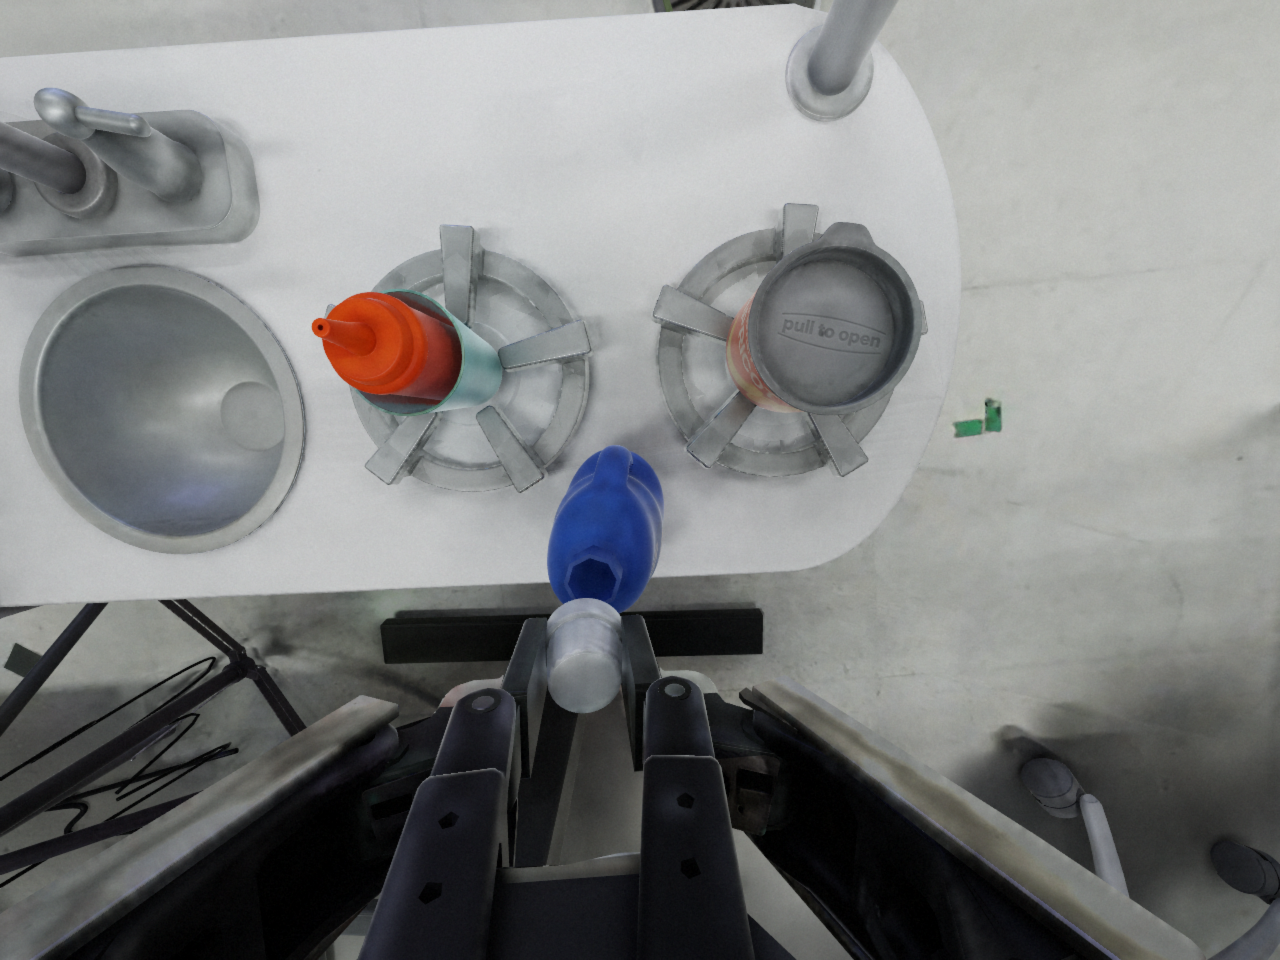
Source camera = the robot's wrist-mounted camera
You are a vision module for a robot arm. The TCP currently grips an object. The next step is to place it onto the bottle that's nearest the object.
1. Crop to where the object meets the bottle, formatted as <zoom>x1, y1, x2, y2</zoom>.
<zoom>470, 540, 700, 770</zoom>
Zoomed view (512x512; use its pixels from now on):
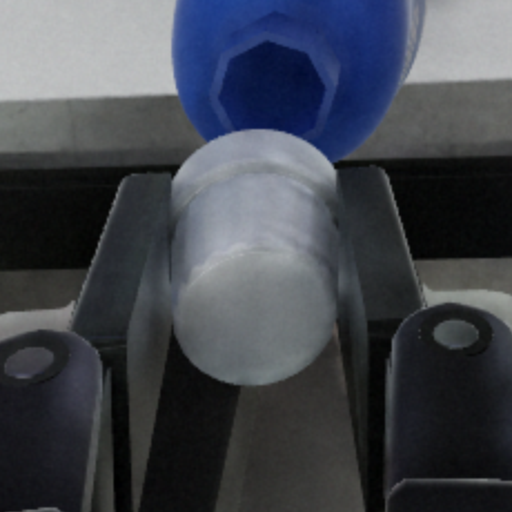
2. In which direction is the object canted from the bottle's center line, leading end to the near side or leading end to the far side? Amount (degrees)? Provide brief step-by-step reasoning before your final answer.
Leading end at (255, 209)
20 mm back along its center line: (255, 299)
If it were straight, that would be at (233, 288)
The difference has a component of 5.6 px to the far side
At about 7.84 px/mm, that's 5.6 / 7.84 = 0.7 mm
Its tail end leans asin(0.7 / 20) = 2° that way, so its leading end points to the near side
Answer: near side, 2°
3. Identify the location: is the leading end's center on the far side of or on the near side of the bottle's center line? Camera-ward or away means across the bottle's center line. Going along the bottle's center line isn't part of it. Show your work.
Leading end at (255, 209), bottle at (272, 94)
Gap along the axis ≈ 15.8 mm
Pushed straight on, it lands at (269, 161)
Its miss has a component of 65.2 px to the far side
Scale that way ≈ 6.24 px/mm
Offset = 65.2 / 6.24 = 10.4 mm
Answer: far side
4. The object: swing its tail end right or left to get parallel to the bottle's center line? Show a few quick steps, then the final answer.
Leading end at (255, 209)
20 mm back along its center line: (255, 299)
If it were straight, that would be at (233, 288)
The difference has a component of 24.0 px right
At about 8.4 px/mm, that's 24.0 / 8.4 = 2.9 mm
Its tail end leans asin(2.9 / 20) = 8° that way, so its leading end points left
Answer: left
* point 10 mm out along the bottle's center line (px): (264, 119)
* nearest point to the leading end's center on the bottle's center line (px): (259, 135)
